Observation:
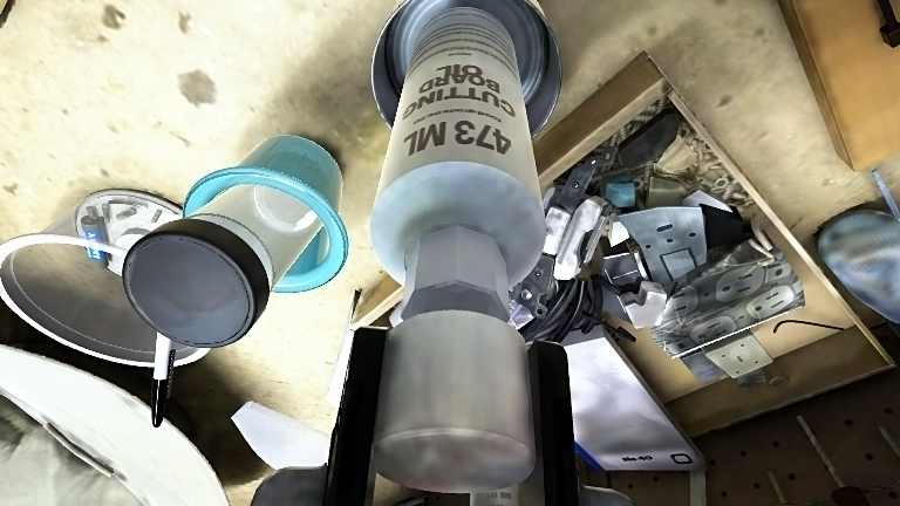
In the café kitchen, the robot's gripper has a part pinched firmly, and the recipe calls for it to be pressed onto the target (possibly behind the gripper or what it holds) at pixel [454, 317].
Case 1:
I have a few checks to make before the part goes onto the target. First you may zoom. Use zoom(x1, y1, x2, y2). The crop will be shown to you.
zoom(310, 196, 620, 506)
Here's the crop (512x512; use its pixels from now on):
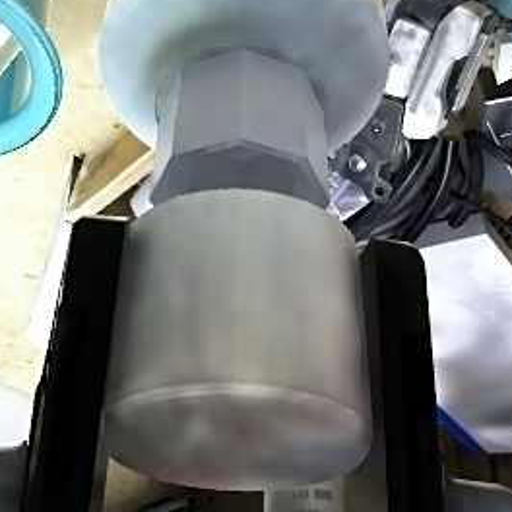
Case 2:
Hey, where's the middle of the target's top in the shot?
[238, 201]
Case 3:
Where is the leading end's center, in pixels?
[239, 257]
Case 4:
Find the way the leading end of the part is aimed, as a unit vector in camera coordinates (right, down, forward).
[0.04, -0.73, 0.68]
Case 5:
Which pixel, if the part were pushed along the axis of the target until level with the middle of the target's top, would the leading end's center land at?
[241, 194]
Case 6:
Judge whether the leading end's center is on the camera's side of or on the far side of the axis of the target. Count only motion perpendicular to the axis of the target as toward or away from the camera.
Camera's side
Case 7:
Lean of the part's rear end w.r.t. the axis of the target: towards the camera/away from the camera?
Away
